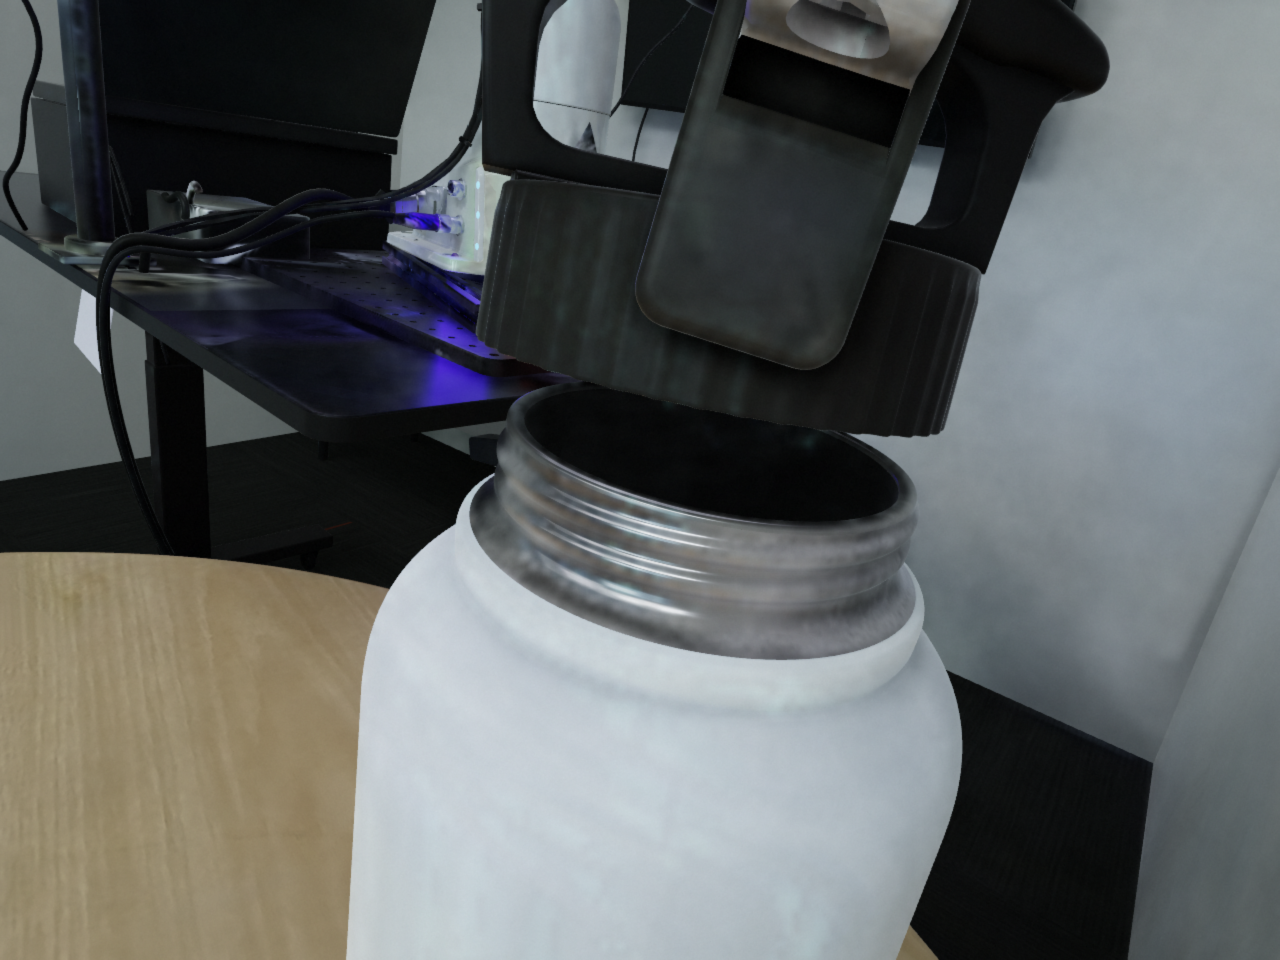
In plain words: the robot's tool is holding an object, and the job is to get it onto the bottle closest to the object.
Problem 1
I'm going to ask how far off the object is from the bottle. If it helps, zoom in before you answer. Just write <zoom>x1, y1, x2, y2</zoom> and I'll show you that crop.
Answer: <zoom>360, 140, 1120, 900</zoom>
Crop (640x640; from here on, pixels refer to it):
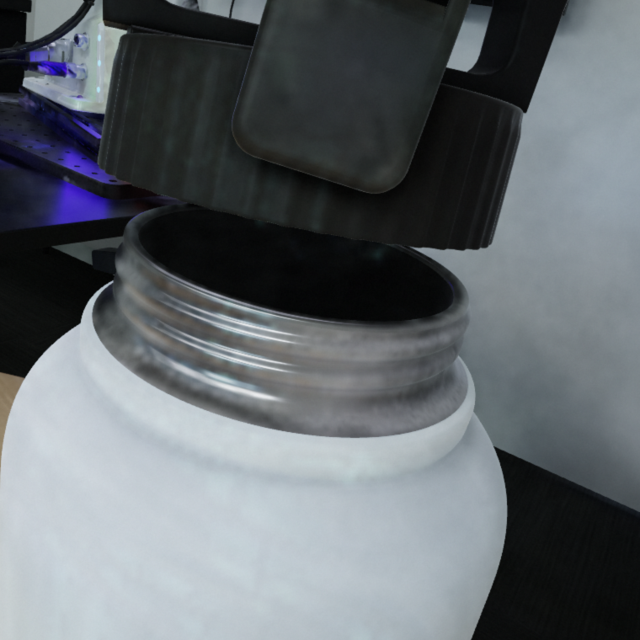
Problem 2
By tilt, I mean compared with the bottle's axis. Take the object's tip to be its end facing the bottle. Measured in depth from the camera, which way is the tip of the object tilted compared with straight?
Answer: Toward the camera
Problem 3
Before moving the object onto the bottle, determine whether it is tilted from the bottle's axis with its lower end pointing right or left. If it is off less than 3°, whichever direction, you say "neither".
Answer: neither
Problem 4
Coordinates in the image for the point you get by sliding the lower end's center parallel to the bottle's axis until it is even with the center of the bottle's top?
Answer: (285, 232)
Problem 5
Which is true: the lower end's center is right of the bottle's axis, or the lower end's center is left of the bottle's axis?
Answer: Left
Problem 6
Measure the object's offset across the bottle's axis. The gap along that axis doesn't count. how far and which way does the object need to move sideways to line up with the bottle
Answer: 2.7 mm right
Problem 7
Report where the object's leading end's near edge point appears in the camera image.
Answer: (283, 228)
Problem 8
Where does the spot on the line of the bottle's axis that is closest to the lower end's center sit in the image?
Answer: (304, 215)
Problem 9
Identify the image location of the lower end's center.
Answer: (292, 199)
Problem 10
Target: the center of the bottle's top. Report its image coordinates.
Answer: (297, 250)
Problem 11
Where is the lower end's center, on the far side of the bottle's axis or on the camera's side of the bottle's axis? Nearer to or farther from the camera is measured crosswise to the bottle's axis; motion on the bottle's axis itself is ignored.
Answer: Far side
